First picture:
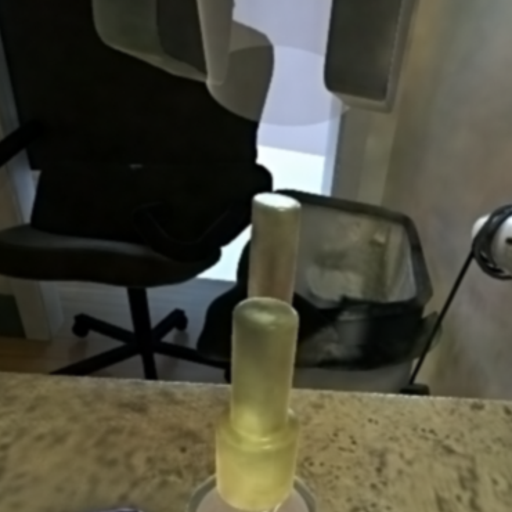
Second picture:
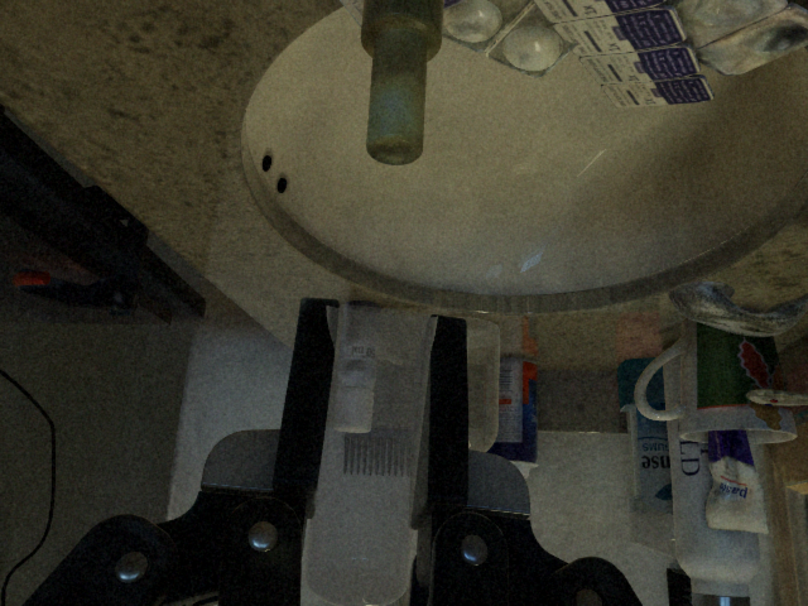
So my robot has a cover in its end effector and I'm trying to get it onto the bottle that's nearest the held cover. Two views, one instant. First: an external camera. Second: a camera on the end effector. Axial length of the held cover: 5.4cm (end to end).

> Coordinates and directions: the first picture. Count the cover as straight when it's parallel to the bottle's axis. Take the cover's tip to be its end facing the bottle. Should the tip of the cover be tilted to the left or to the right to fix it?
The tip should be tilted to the left.
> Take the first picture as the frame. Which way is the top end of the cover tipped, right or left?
It's tipped left.
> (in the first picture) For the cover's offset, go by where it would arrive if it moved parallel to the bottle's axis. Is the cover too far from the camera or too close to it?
Too far from the camera, by 2.6 mm.
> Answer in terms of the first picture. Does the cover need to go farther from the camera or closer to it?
Closer to the camera, by 2.6 mm.
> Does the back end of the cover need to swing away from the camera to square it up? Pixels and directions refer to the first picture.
Yes
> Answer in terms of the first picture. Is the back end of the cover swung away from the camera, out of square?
No
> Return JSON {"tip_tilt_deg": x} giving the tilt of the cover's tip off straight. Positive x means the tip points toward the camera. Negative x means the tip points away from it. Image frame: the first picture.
{"tip_tilt_deg": -20}
